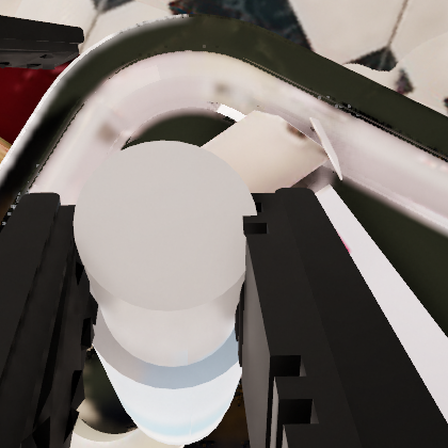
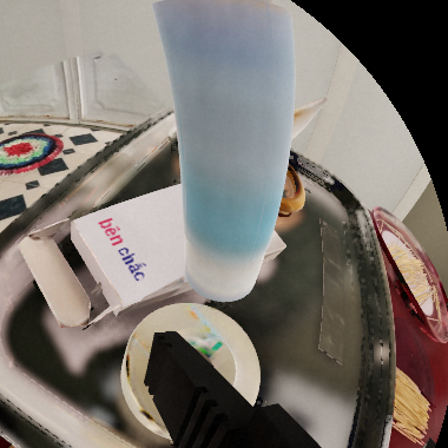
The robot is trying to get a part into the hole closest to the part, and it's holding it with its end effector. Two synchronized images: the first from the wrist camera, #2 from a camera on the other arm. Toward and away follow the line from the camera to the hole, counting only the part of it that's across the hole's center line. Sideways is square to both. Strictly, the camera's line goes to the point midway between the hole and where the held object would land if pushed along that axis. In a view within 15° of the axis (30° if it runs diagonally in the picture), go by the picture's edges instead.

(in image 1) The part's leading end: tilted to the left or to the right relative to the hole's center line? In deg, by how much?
Left, 4°
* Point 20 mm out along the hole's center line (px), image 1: [88, 384]
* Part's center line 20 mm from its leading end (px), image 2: [229, 211]
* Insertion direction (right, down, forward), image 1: [0.08, 0.22, 0.97]
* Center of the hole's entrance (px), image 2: [198, 365]
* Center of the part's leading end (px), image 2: [220, 270]
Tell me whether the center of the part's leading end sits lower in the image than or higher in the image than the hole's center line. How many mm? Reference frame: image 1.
Lower, 0.6 mm
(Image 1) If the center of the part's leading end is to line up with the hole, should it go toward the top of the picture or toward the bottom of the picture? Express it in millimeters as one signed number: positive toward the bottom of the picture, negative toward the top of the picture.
-0.6
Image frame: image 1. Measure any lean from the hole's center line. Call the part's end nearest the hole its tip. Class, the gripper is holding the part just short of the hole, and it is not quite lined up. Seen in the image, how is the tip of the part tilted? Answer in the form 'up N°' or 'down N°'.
down 13°
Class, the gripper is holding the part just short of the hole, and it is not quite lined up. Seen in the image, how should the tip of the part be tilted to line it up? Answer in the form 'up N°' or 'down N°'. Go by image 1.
up 13°
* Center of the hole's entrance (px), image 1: [105, 380]
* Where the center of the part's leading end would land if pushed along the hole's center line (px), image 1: [184, 383]
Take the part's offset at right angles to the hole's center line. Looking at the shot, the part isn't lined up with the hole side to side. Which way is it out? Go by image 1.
Right
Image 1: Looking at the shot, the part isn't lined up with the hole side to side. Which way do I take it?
Left
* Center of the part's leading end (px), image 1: [176, 389]
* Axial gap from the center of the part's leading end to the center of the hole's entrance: 25.2 mm
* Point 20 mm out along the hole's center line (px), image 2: [223, 342]
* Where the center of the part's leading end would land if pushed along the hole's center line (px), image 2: [194, 313]
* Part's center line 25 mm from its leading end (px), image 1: [174, 363]
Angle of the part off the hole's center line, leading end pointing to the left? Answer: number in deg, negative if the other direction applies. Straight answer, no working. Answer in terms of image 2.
-12
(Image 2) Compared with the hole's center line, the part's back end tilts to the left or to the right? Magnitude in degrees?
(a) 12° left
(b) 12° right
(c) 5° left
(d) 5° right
a
